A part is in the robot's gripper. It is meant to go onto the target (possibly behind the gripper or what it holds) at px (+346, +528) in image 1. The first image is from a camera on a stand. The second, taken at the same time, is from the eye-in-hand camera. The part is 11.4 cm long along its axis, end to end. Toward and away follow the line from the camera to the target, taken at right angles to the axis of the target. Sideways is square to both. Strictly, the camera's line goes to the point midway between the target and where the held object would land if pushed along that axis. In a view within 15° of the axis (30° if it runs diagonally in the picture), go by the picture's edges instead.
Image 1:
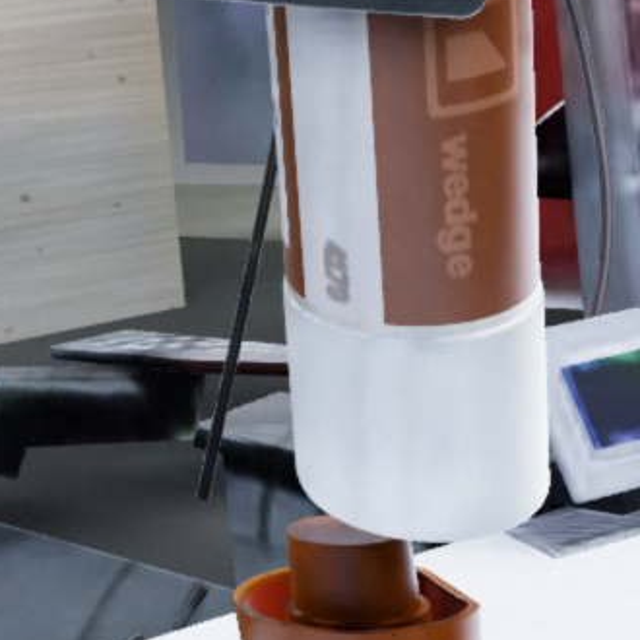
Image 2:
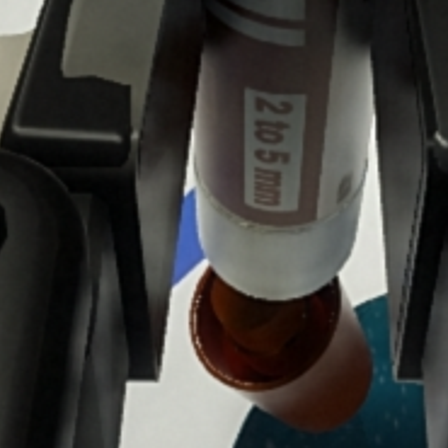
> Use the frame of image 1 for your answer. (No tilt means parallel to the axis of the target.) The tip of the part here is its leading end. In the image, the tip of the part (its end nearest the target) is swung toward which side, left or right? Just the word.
left
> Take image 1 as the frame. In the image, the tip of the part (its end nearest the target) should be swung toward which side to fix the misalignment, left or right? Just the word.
right
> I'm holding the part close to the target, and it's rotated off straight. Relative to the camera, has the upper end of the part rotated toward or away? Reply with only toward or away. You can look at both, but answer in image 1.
toward
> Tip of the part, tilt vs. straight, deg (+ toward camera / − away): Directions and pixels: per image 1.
-19°
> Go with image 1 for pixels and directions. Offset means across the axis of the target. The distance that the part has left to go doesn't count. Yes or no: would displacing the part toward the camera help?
No
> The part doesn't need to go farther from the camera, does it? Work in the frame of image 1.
Yes, it does.
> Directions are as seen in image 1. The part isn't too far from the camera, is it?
No, it isn't.
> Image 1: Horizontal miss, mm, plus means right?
6 mm
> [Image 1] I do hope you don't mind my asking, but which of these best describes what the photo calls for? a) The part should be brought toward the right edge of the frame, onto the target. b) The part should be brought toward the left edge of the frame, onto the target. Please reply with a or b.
b
